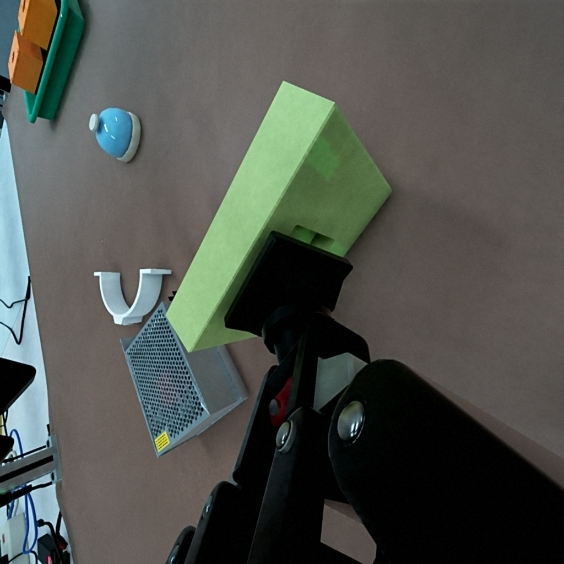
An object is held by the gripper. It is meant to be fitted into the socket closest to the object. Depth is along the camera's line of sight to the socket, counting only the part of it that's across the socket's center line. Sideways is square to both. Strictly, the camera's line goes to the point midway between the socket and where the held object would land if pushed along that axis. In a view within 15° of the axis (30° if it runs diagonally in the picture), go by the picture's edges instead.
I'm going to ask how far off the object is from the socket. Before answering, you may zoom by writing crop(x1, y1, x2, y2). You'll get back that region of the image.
crop(80, 70, 370, 360)
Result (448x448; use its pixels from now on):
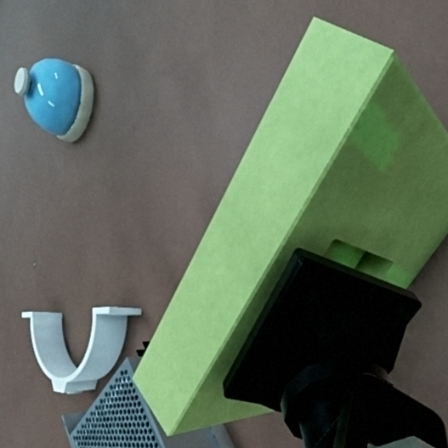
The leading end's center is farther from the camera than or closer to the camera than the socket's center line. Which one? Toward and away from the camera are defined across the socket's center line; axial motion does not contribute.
Closer
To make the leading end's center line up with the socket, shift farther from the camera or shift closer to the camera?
Farther
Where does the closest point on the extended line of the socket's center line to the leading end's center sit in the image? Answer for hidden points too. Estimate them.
(348, 340)
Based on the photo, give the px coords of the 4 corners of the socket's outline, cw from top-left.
(334, 237), (394, 262), (317, 369), (244, 378)
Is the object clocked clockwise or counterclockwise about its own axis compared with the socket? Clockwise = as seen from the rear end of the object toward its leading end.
Counterclockwise
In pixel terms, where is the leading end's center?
(315, 338)
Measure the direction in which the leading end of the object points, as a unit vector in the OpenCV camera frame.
[-0.21, -0.63, 0.75]
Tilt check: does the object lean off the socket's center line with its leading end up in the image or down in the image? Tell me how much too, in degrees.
Up, 17 deg
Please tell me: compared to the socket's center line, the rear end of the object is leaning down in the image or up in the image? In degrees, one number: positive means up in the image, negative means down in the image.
-17
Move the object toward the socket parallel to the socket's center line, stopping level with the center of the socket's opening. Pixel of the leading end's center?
(288, 311)
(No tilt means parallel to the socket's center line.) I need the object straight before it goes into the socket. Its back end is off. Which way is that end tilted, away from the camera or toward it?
Toward the camera.
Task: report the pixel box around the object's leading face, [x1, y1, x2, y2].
[221, 243, 415, 403]
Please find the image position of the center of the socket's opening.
(324, 316)
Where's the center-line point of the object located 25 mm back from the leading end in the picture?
(335, 402)
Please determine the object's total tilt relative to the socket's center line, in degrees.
30 deg
